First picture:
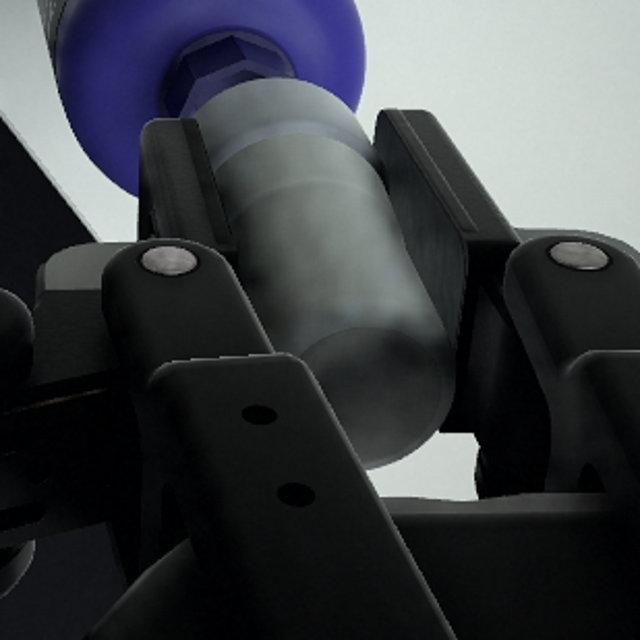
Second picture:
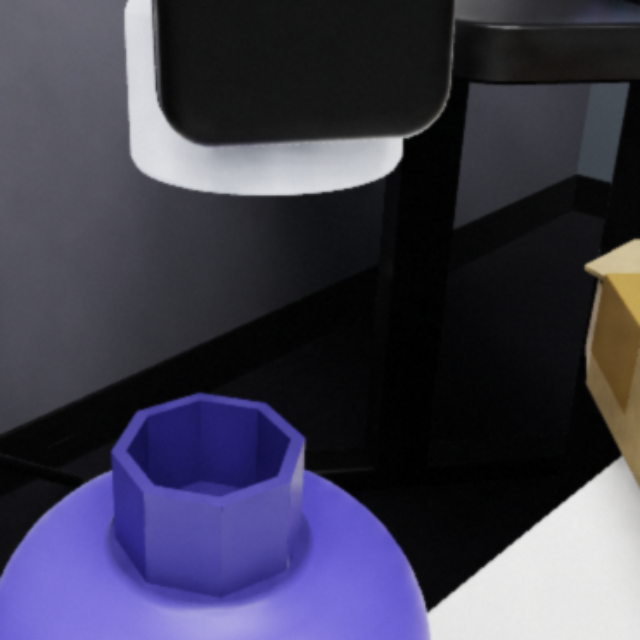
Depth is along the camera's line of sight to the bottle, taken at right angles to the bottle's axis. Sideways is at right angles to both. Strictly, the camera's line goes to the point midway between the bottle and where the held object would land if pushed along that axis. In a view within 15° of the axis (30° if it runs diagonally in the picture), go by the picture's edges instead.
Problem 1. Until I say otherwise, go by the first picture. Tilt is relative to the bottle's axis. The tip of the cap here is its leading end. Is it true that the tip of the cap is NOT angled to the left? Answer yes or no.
yes
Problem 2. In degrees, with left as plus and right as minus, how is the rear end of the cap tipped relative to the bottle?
+3°
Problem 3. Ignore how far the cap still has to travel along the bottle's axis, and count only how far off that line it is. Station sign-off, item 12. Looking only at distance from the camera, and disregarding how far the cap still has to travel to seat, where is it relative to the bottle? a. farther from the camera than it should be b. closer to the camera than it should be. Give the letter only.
b
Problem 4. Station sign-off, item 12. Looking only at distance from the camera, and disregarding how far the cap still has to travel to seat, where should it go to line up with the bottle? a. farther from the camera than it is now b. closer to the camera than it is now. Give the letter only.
a
